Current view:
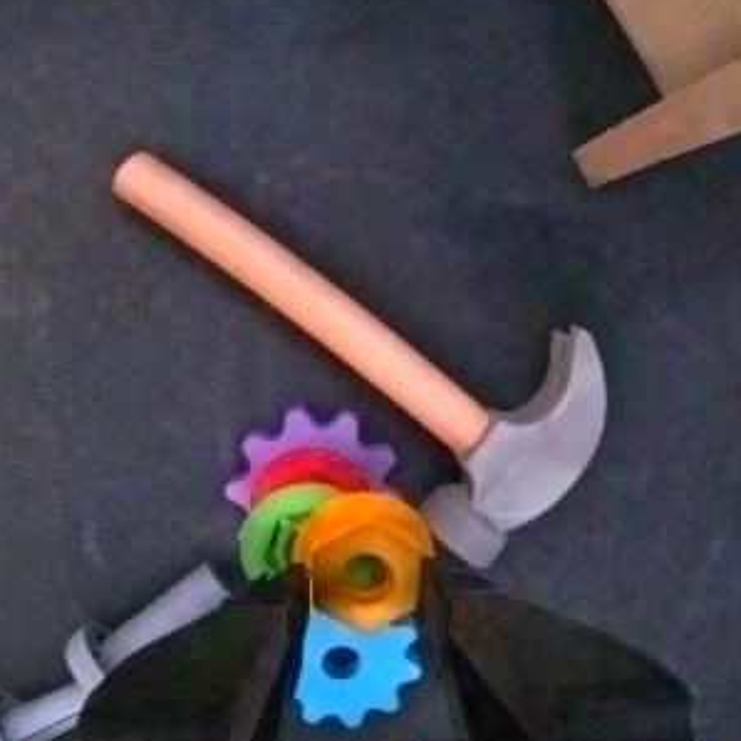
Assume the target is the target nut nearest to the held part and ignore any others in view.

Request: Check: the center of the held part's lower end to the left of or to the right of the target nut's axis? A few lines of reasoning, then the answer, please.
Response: Leading end at [363, 559], target nut at [310, 552]
Gap along the axis ≈ 2.9 mm
Pushed straight on, it lands at [362, 555]
Its miss has a component of 52.8 px to the right
Scale that way ≈ 4.09 px/mm
Offset = 52.8 / 4.09 = 12.9 mm
So: Right

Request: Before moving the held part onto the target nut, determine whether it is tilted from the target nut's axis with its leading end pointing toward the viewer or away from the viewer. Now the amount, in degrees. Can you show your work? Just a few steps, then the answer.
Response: If it were straight, the held part would be seen about 22° from end-on
It's seen about 23° from end-on
Its tail end leans 23 - 22 = 1° away from the viewer, so its leading end points toward the viewer
So: 1 degree toward

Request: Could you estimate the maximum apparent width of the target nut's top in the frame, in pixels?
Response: 141

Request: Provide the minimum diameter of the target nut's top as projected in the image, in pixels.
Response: 131

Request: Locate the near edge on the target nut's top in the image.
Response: [307, 483]

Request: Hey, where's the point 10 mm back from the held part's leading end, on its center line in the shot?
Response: [365, 576]

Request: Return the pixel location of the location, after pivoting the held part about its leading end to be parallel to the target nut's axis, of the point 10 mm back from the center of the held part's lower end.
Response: [365, 576]
